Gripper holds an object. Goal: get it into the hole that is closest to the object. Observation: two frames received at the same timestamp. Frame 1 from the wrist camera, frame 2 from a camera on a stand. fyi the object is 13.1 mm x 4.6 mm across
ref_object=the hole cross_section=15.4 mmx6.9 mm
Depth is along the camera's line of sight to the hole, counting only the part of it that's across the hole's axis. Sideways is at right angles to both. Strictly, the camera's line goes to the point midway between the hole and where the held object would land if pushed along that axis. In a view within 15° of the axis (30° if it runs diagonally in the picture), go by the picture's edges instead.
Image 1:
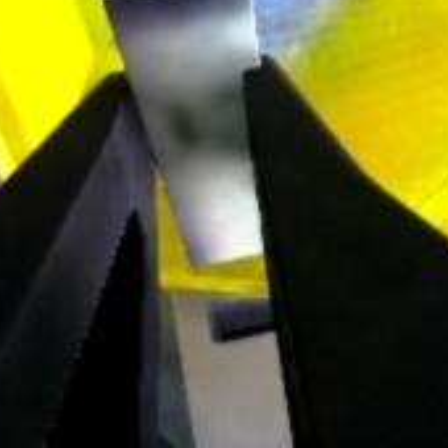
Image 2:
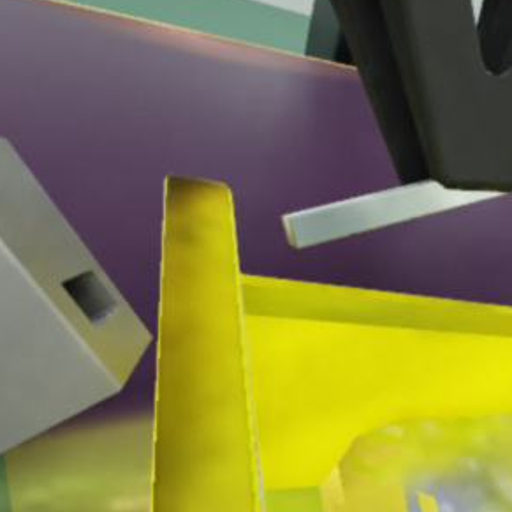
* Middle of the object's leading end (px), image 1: (233, 243)
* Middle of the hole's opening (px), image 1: (254, 313)
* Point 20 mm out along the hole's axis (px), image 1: (249, 287)
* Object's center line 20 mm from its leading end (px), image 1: (217, 168)
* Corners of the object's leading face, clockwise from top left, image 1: (184, 237), (276, 218), (283, 248), (188, 268)
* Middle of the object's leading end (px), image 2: (289, 231)
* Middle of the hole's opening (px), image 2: (93, 296)
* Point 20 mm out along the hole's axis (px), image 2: (215, 236)
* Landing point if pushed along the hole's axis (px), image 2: (113, 319)
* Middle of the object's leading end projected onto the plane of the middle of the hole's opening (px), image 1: (244, 289)

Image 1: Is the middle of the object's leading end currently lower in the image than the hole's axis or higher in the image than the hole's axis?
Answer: Higher

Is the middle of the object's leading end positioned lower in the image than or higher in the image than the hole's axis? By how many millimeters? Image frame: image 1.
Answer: 3.8 mm higher

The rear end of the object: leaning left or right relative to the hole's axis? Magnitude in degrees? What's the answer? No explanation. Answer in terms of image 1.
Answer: 2° left

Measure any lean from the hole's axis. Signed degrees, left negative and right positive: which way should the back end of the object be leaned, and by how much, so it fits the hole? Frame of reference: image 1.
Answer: +2°

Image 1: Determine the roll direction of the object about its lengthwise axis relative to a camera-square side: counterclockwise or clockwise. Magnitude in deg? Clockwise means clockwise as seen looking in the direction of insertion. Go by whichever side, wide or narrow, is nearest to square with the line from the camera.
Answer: 1° clockwise

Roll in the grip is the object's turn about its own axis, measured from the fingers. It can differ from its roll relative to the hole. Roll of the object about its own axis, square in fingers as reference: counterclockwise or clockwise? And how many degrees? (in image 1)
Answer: 6° counterclockwise

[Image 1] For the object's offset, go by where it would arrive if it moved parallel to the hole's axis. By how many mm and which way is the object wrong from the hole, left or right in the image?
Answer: 1.7 mm left

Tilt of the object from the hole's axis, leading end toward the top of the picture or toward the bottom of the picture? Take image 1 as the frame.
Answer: Down

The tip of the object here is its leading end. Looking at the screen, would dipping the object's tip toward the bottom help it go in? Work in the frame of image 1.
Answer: No

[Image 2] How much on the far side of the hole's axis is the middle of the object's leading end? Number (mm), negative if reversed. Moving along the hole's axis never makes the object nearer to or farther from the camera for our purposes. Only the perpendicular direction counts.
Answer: 1.1

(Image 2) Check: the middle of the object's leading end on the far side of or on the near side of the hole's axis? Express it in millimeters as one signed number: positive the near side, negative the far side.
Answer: -1.1
